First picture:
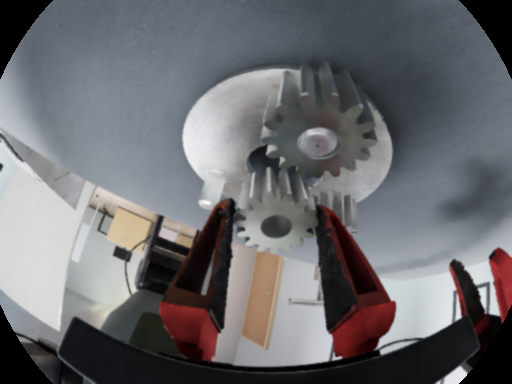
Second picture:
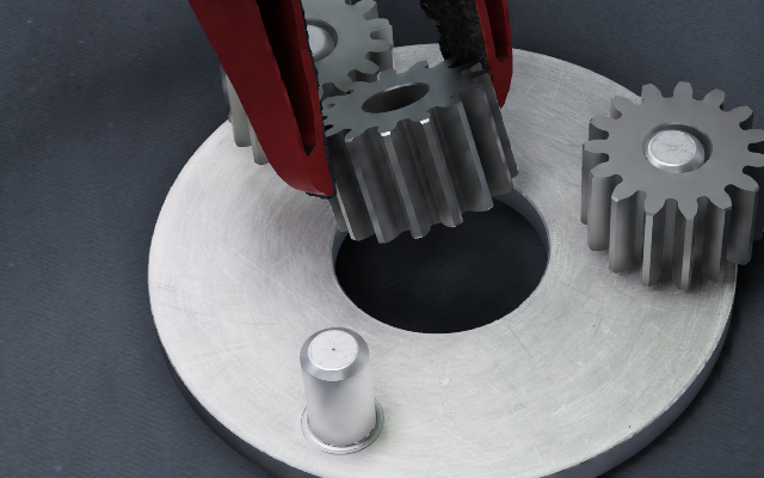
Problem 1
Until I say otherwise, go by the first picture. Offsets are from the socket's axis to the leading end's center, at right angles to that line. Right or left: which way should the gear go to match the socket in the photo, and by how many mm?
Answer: Right, 3.7 mm
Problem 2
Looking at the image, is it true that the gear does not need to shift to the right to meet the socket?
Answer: No
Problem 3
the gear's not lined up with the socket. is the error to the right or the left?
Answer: to the left
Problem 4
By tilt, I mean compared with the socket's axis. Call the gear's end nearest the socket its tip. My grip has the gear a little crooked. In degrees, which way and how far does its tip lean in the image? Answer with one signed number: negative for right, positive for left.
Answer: 7°
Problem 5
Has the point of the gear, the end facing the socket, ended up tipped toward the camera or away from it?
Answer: Away from it
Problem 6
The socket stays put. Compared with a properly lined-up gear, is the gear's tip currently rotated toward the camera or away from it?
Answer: The tip is rotated 28° away from the camera.
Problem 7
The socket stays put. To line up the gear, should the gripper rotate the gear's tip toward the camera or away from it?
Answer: Rotate the tip 28° toward the camera.
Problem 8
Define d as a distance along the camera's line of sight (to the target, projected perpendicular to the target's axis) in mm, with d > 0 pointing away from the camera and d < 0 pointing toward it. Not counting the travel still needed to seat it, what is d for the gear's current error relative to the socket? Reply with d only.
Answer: 0.8
